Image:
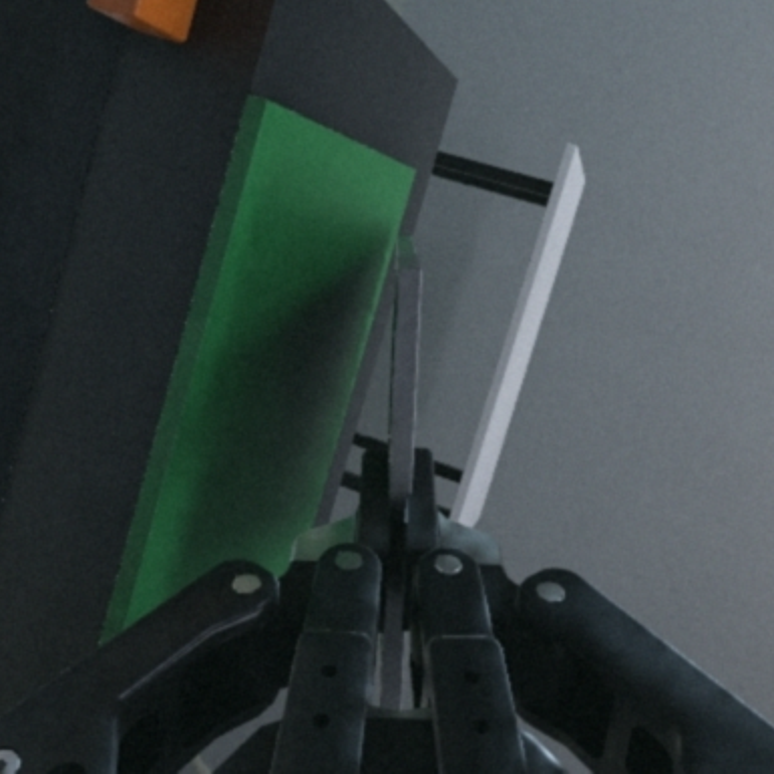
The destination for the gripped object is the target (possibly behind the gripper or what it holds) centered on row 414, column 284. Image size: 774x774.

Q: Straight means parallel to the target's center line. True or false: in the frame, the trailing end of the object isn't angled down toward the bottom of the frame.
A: True

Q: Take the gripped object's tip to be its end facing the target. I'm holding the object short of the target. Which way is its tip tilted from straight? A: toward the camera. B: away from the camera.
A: A

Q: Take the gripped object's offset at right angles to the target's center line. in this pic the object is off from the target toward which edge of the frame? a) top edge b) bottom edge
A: b
